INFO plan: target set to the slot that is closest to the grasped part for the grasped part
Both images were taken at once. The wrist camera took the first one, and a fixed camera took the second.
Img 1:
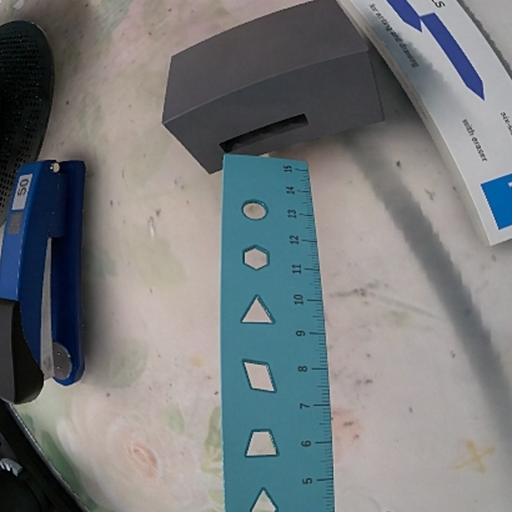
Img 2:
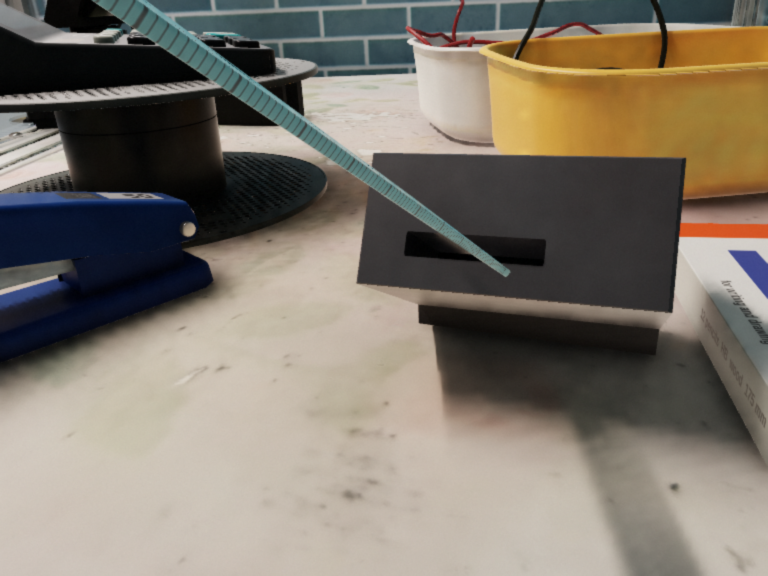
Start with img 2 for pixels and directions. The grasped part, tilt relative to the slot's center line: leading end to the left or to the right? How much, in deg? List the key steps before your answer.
Leading end at [457, 235]
50 mm back along its center line: [358, 165]
If it were straight, that would be at [376, 168]
The difference has a component of 18.9 px to the left
At about 6.33 px/mm, that's 18.9 / 6.33 = 3.0 mm
Its rear end leans asin(3.0 / 50) = 3° that way, so its leading end points to the right
So: 3° right

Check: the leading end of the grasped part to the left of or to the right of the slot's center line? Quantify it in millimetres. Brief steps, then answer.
Leading end at [457, 235], slot at [472, 247]
Gap along the axis ≈ 14.2 mm
Pushed straight in, it lands at [471, 247]
Its miss has a component of 1.0 px to the left
Scale that way ≈ 4.13 px/mm
Offset = 1.0 / 4.13 = 0.2 mm
So: 0.2 mm left

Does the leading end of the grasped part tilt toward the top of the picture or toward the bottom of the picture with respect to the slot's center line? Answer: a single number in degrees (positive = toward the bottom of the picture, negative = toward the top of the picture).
1

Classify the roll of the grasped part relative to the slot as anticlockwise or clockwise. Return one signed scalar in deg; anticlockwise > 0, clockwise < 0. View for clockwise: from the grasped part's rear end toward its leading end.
-32
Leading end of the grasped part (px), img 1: [266, 158]
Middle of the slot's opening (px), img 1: [263, 133]
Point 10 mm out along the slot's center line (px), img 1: [265, 150]
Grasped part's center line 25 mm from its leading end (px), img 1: [268, 213]
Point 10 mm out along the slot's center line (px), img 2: [462, 239]
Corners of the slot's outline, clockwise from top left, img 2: [406, 231], [546, 239], [543, 266], [403, 255]
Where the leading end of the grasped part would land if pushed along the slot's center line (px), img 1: [262, 133]
